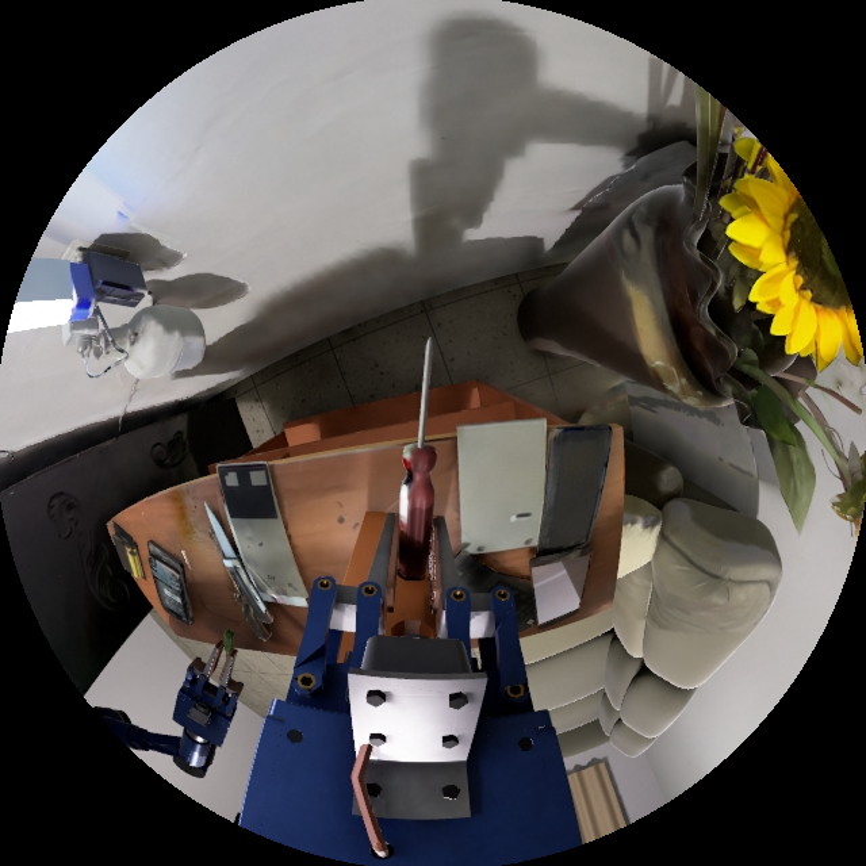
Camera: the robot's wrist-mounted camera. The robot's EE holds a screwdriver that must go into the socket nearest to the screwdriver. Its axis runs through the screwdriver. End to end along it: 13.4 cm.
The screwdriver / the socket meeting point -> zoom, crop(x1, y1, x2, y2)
crop(350, 470, 500, 620)
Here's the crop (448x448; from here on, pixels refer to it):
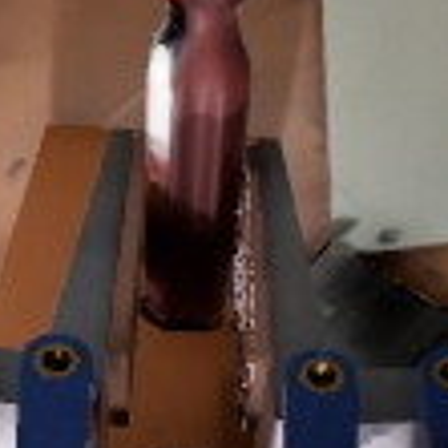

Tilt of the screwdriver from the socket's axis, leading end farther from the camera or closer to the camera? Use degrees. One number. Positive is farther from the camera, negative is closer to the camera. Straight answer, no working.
6

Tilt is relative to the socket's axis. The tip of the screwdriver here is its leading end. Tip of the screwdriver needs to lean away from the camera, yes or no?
No

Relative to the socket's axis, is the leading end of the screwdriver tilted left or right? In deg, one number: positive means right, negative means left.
-1

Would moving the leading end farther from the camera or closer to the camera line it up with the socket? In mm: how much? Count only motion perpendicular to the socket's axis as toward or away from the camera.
farther, 4 mm

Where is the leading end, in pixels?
(186, 294)

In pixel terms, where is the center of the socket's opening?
(188, 298)

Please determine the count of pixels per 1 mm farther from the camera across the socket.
2.9

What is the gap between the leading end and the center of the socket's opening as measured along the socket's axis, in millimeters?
5 mm

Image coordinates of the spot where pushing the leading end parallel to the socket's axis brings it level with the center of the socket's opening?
(186, 310)

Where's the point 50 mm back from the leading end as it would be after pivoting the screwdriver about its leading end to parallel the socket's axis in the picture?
(198, 86)

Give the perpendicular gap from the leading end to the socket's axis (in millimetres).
4 mm
